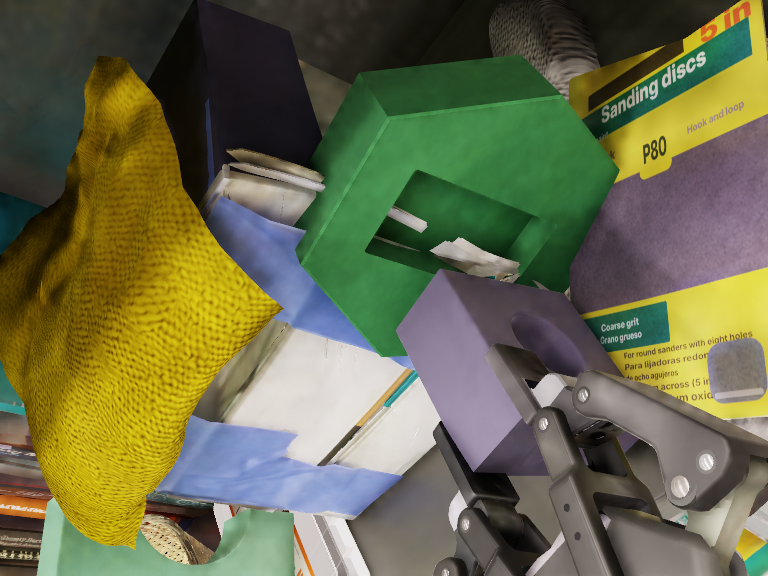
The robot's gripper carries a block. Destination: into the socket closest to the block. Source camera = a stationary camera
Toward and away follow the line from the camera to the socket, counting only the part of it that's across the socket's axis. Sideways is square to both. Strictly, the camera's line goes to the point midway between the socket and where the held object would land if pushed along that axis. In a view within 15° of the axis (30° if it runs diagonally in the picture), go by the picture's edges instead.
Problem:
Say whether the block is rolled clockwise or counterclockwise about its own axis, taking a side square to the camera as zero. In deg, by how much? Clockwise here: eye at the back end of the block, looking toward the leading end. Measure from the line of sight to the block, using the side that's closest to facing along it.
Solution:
33° counterclockwise
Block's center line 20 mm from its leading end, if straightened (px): (500, 341)
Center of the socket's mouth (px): (464, 238)
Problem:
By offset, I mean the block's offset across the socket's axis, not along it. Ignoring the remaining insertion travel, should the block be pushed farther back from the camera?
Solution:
No.
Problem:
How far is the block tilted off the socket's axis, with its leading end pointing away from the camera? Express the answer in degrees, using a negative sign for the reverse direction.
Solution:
-8
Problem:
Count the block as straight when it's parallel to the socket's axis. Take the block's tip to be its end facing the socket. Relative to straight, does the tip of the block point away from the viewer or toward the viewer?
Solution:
toward
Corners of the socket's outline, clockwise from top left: (415, 168), (558, 225), (505, 296), (363, 252)
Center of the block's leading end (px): (482, 311)
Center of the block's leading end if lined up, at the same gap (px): (480, 262)
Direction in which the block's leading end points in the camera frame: [-0.36, -0.68, 0.64]
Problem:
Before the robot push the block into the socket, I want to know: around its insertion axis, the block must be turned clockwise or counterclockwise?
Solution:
Clockwise
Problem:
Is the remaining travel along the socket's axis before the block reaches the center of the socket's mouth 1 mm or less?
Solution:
No
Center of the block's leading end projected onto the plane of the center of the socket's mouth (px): (467, 285)
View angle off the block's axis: 55°
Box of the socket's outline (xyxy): [363, 168, 558, 296]
